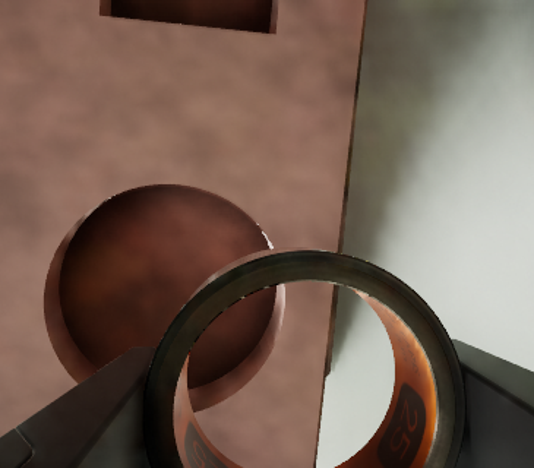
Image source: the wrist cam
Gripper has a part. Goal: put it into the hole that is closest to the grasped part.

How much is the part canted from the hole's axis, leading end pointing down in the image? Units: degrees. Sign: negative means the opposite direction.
7
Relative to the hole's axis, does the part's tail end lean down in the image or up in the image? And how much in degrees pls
7° up
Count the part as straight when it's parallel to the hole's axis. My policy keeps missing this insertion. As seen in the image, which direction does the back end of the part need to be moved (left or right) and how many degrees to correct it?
Right, 3 degrees
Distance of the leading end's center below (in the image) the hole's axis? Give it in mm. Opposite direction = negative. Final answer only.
7.7
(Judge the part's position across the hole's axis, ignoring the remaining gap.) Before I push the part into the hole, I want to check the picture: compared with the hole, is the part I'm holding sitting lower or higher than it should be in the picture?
lower
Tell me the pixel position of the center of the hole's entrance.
(165, 303)
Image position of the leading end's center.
(291, 374)
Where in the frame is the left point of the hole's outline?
(42, 304)
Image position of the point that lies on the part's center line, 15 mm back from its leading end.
(300, 394)
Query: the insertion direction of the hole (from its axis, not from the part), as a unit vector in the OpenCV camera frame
[-0.06, -0.12, 0.99]
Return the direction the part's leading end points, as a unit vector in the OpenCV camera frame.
[-0.01, 0.00, 1.00]
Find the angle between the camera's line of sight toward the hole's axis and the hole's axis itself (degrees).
13
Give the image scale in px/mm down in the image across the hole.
4.5
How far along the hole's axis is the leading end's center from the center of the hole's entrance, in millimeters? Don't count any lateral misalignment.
Can't tell exactly when looking along the axis: about 16 to 31 mm. A side view would help.
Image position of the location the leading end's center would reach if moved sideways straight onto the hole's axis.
(158, 334)
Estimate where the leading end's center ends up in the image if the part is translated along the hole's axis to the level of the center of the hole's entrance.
(275, 336)
